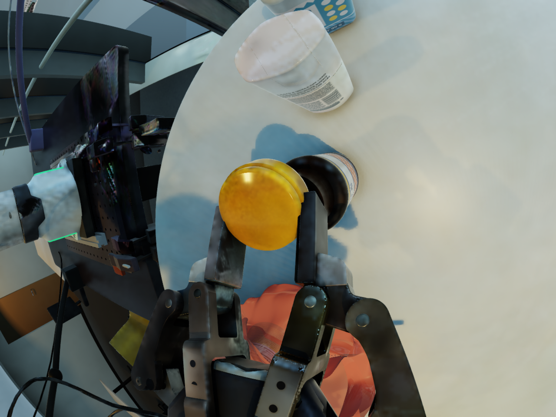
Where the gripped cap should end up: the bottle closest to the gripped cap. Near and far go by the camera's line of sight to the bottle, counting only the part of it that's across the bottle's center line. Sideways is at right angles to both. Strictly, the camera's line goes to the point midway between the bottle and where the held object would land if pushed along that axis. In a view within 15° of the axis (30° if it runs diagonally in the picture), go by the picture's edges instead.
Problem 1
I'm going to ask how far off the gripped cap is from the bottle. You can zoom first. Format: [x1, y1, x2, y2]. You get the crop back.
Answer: [230, 100, 390, 260]
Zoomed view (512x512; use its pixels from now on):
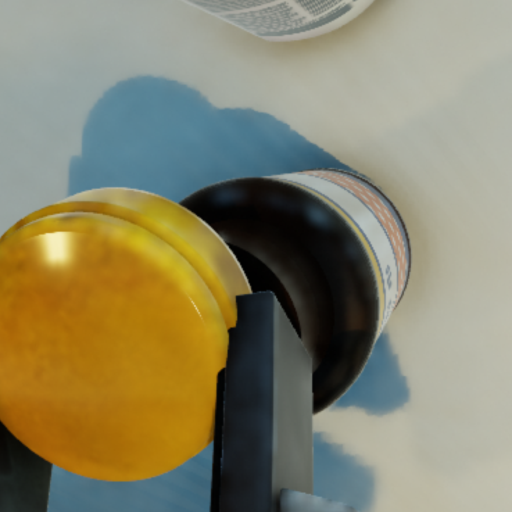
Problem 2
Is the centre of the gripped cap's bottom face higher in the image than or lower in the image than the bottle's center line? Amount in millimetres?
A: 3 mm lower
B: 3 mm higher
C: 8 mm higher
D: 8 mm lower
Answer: C
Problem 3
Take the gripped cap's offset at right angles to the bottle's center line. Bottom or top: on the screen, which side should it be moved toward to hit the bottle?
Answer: bottom
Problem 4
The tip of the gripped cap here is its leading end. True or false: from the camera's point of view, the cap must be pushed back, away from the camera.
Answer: False
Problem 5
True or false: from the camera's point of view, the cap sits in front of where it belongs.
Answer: False
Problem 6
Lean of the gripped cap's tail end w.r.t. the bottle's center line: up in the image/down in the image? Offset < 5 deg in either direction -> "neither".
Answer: Down
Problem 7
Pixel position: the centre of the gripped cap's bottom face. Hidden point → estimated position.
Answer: x=126, y=319
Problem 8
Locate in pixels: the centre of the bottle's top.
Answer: x=202, y=339
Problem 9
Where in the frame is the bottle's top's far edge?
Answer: x=123, y=382
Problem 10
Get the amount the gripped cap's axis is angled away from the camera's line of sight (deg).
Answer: 32 deg
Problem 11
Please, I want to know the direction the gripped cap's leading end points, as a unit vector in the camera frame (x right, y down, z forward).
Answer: [0.35, -0.40, 0.85]
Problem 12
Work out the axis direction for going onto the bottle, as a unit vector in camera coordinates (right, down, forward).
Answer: [0.39, -0.23, 0.89]
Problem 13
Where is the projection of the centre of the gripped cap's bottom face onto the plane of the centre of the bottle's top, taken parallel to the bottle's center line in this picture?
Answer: x=148, y=308
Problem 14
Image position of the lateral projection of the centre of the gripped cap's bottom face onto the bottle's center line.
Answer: x=183, y=352
